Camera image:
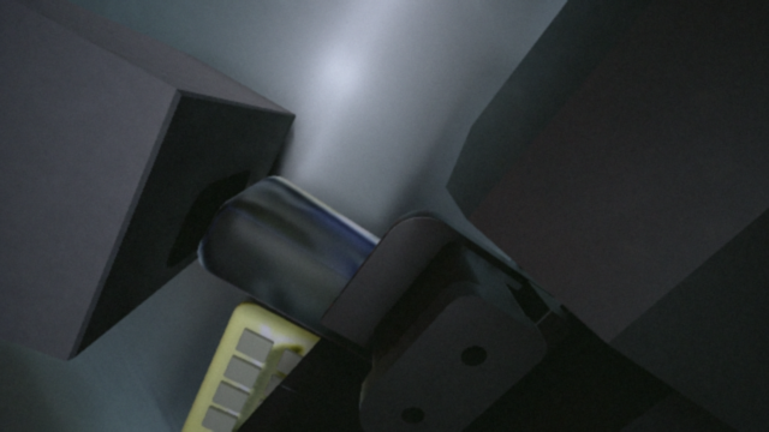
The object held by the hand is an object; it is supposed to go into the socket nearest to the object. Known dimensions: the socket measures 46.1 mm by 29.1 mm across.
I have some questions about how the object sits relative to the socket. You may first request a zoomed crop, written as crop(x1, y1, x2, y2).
crop(90, 110, 400, 420)
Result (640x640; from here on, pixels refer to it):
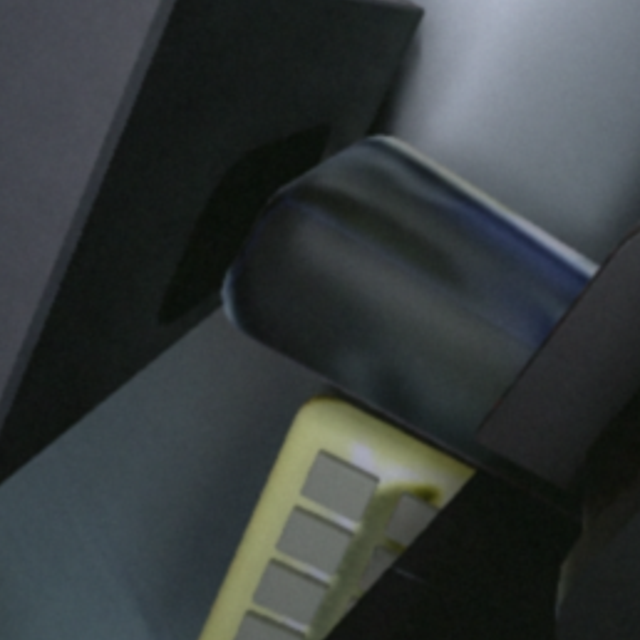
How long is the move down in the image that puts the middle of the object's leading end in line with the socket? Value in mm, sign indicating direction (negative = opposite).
3.7
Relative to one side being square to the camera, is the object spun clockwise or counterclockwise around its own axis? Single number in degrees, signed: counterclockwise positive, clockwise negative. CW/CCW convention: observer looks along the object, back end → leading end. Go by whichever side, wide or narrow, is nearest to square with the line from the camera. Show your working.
Across its leading end, its midline runs from (269, 249) to (322, 154)
Square to the camera, that would run from (257, 255) to (331, 153)
So it's rolled about 30° counterclockwise
Final answer: 30
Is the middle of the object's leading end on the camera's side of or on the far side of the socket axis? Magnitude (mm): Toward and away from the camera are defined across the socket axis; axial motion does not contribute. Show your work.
Leading end at (295, 203), socket at (258, 210)
Gap along the axis ≈ 3.7 mm
Pushed straight in, it lands at (274, 193)
Its miss has a component of 4.3 px away from the camera
Scale that way ≈ 1.54 px/mm
Offset = 4.3 / 1.54 = 2.8 mm
Final answer: far side, 2.8 mm
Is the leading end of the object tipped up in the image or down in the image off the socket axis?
up
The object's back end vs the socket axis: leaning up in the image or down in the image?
down
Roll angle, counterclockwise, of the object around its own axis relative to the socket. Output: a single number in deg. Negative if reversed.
7
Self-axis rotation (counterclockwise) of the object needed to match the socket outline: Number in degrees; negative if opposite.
-7
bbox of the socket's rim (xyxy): [159, 121, 330, 324]
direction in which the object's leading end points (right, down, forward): [-0.82, -0.54, -0.18]
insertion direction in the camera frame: [-0.86, -0.46, -0.20]
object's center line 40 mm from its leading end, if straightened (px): (505, 305)
